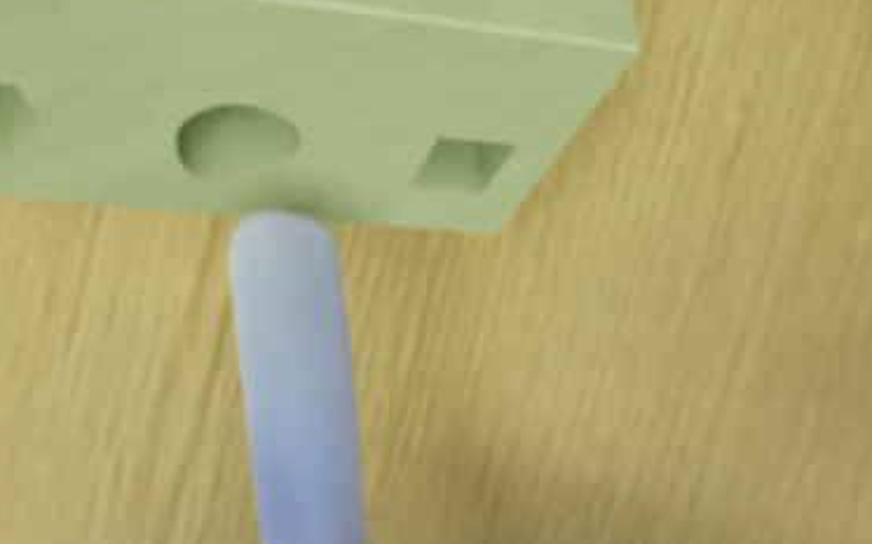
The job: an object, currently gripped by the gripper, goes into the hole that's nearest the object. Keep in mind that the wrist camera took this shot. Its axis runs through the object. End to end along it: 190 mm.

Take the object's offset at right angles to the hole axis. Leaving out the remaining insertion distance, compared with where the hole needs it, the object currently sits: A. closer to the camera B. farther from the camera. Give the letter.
A

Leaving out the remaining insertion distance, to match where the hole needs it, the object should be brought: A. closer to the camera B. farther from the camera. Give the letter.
B

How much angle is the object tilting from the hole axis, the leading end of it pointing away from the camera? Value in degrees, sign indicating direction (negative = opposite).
1

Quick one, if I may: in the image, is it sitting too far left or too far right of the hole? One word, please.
right
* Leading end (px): [276, 227]
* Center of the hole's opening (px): [235, 144]
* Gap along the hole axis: 16.4 mm
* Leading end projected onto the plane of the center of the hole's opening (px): [260, 115]
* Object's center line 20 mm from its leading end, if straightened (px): [297, 369]
